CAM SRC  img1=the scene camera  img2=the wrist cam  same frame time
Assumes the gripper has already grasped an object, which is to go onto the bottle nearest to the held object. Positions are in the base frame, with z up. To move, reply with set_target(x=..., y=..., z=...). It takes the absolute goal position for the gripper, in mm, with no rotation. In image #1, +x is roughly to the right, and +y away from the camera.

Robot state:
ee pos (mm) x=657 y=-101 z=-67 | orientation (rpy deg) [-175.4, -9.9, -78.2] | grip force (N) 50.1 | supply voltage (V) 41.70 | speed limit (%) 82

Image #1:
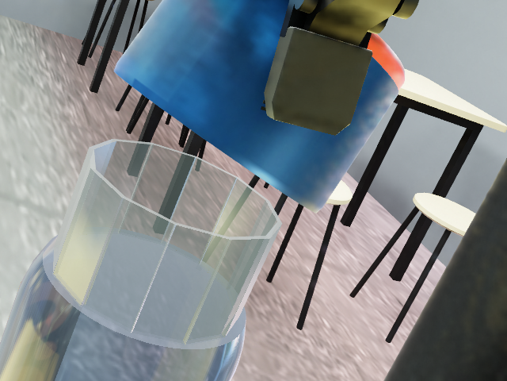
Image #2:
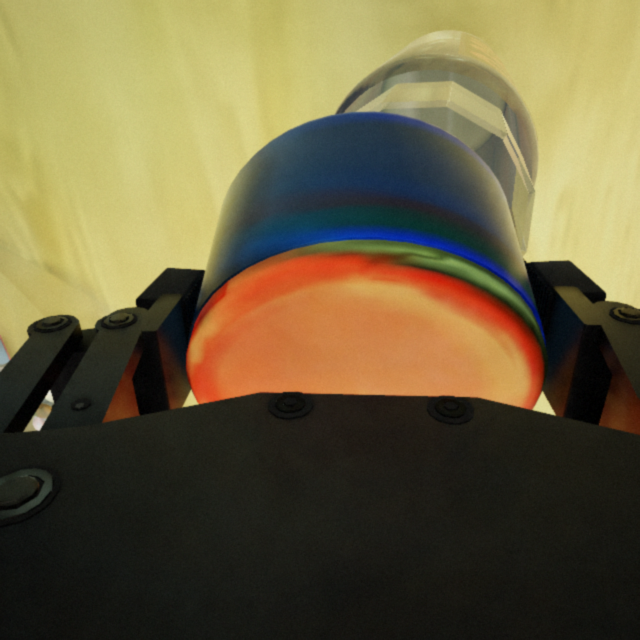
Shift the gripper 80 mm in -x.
set_target(x=577, y=-101, z=-67)
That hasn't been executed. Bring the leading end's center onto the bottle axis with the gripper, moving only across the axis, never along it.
set_target(x=655, y=-91, z=-67)
